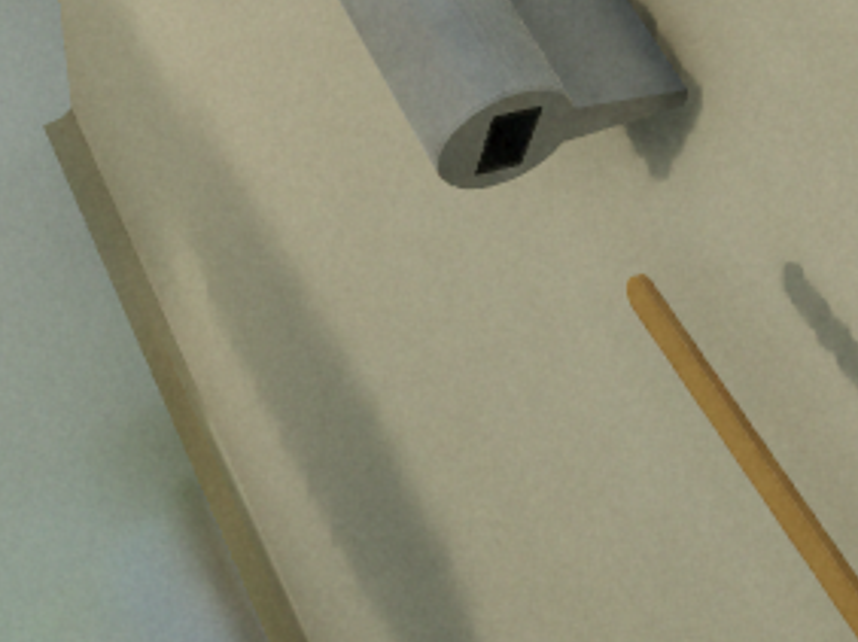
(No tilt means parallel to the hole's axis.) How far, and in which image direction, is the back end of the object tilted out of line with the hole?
2.8° to the right

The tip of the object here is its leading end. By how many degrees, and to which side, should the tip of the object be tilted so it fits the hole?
2.8° to the right

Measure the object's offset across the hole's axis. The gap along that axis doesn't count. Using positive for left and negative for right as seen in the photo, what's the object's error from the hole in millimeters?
-3.7 mm

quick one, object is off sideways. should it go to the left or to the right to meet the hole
to the left

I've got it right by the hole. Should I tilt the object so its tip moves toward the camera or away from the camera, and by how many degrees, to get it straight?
Tip toward the camera, 2.8°
